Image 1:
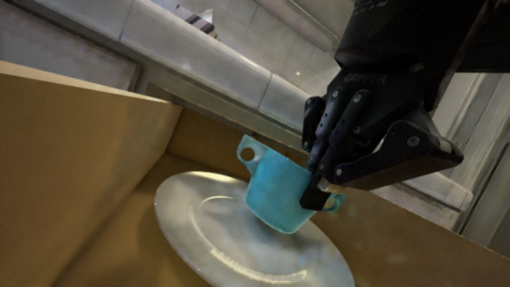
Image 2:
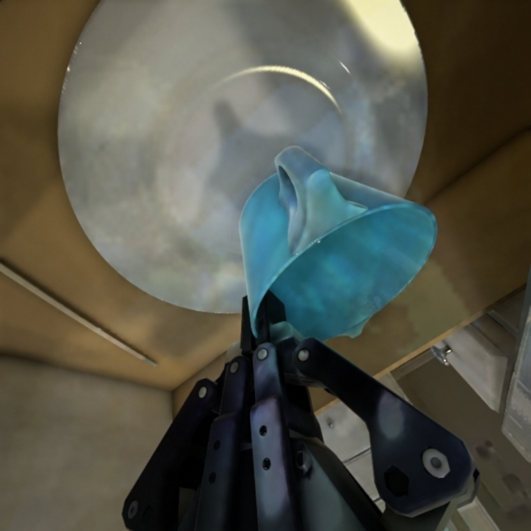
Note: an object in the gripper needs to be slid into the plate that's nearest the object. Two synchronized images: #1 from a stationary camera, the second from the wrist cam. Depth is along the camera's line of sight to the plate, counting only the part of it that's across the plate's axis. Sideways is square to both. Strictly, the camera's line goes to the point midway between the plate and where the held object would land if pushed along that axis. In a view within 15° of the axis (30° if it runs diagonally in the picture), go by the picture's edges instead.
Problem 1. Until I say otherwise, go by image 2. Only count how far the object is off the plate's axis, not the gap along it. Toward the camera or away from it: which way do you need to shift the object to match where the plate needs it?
Toward
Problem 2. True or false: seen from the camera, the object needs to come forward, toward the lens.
True
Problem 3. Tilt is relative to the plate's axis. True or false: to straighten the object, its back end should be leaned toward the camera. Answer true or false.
true
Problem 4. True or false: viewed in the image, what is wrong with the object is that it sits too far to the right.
True
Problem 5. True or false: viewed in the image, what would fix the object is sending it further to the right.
False
